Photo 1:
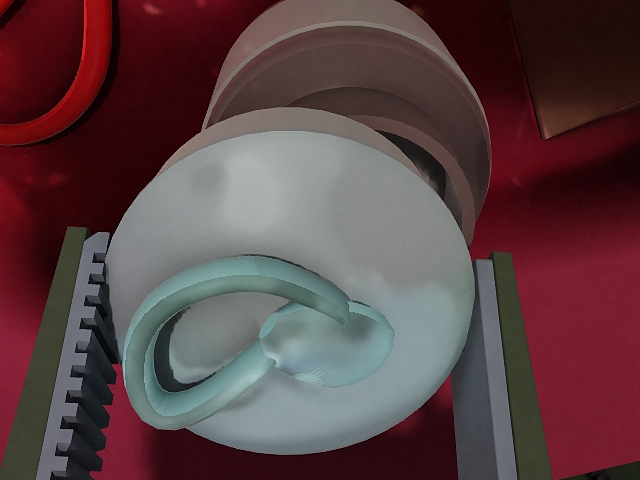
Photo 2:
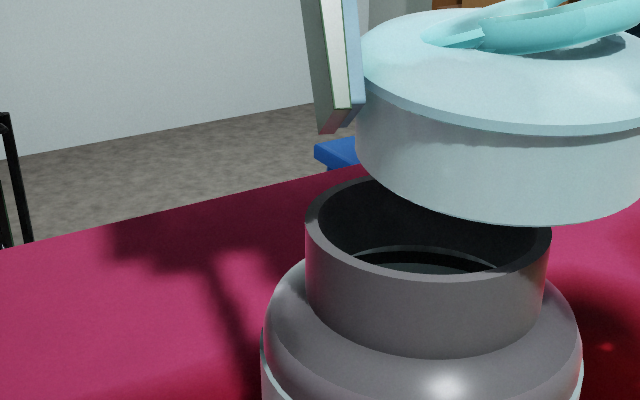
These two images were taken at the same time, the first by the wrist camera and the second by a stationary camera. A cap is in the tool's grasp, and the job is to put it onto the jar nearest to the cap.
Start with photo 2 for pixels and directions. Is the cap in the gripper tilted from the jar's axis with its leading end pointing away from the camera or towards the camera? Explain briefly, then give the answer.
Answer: Leading end at [496, 152]
30 mm back along its center line: [517, 20]
If it were straight, that would be at [511, 17]
The difference has a component of 2.5 px towards the camera
At about 0.93 px/mm, that's 2.5 / 0.93 = 2.7 mm
Its tail end leans asin(2.7 / 30) = 5° that way, so its leading end points away from the camera
=> Away
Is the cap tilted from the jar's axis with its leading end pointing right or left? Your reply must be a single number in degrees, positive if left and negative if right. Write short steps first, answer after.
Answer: Leading end at [496, 152]
30 mm back along its center line: [517, 20]
If it were straight, that would be at [511, 17]
The difference has a component of 5.1 px right
At about 5.03 px/mm, that's 5.1 / 5.03 = 1.0 mm
Its tail end leans asin(1.0 / 30) = 2° that way, so its leading end points left
=> 2
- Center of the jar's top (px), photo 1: [353, 231]
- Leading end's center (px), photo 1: [290, 256]
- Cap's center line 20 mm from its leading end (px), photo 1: [290, 305]
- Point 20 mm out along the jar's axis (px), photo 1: [359, 279]
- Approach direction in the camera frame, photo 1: [-0.03, -0.51, 0.86]
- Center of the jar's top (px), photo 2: [425, 218]
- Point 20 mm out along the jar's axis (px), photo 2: [431, 138]
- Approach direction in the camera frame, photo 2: [0.00, 0.91, 0.42]
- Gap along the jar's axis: 16.6 mm
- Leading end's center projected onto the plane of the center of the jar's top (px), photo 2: [489, 218]
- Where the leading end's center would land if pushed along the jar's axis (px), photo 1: [291, 218]
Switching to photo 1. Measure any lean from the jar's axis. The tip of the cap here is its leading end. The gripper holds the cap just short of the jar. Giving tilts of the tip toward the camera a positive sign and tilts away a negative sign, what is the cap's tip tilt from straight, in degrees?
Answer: -5°
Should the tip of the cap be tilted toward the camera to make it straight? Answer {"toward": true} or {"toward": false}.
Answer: {"toward": true}
